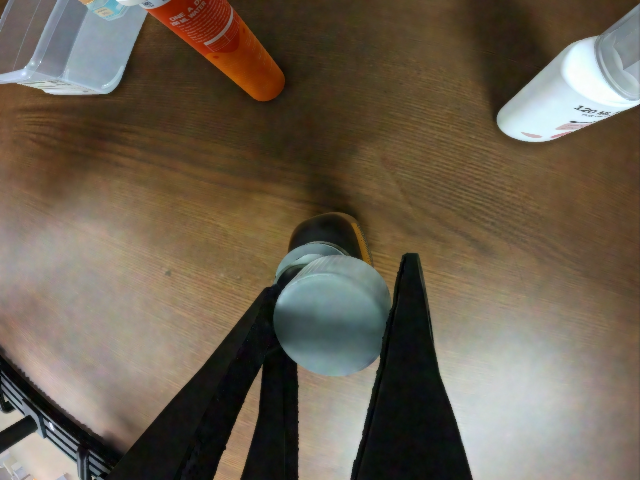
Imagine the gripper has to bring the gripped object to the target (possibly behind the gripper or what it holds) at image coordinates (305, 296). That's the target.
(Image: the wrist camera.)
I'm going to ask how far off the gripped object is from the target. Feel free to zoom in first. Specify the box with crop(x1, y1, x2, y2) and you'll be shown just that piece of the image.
crop(240, 210, 460, 430)
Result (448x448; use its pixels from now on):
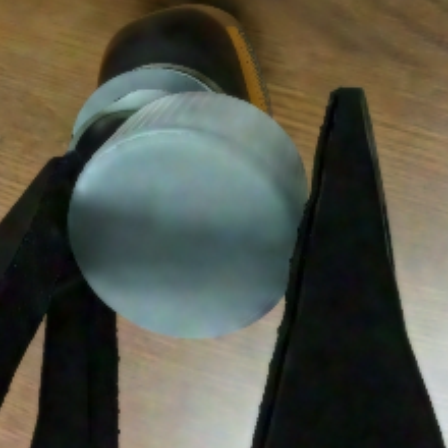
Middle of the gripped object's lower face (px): (203, 192)
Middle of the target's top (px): (133, 175)
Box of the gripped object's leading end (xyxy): [103, 90, 308, 283]
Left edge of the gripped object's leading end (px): (103, 185)
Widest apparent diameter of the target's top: 146 px
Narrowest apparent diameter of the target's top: 135 px
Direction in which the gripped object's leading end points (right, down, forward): [0.24, -0.19, 0.95]
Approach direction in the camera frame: [0.18, -0.08, 0.98]
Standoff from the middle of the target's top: 4.3 mm
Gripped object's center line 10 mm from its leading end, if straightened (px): (193, 213)
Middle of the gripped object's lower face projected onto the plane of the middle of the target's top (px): (206, 184)
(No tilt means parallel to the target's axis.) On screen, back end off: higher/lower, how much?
Lower, 7°
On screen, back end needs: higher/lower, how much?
Higher, 7°
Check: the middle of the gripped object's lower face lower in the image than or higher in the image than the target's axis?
Lower
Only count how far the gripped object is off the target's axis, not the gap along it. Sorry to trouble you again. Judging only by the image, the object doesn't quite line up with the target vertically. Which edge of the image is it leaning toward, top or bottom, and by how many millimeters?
Bottom, 0.9 mm
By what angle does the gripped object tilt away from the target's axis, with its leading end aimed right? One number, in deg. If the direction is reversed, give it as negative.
3
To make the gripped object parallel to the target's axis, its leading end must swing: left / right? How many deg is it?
3° left
